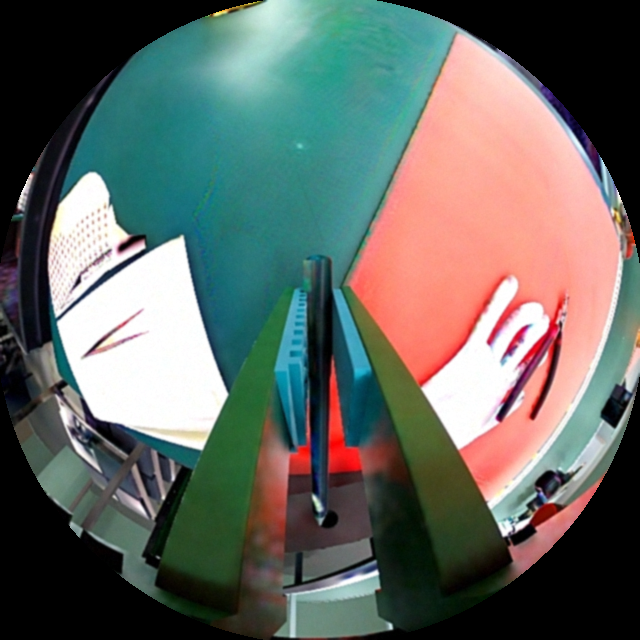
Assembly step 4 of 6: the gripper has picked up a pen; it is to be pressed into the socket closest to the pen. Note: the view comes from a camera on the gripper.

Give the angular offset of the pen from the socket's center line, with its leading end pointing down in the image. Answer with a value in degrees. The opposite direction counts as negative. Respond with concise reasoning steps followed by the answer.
Leading end at (320, 524)
50 mm back along its center line: (319, 473)
If it were straight, that would be at (319, 515)
The difference has a component of 44.7 px up in the image
At about 2.09 px/mm, that's 44.7 / 2.09 = 21.4 mm
Its back end leans asin(21.4 / 50) = 25° that way, so its leading end points down in the image
=> 25
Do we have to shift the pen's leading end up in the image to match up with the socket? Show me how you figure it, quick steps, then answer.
Leading end at (320, 524), socket at (327, 518)
Gap along the axis ≈ 4.1 mm
Pushed straight in, it lands at (320, 524)
Its miss has a component of 6.0 px down in the image
Scale that way ≈ 1.44 px/mm
Offset = 6.0 / 1.44 = 4.2 mm
=> yes
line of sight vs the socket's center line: 6 degrees
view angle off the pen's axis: 30 degrees
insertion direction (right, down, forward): [0.01, 0.84, 0.55]
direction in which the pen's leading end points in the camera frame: [0.00, 0.99, 0.14]
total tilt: 25 degrees
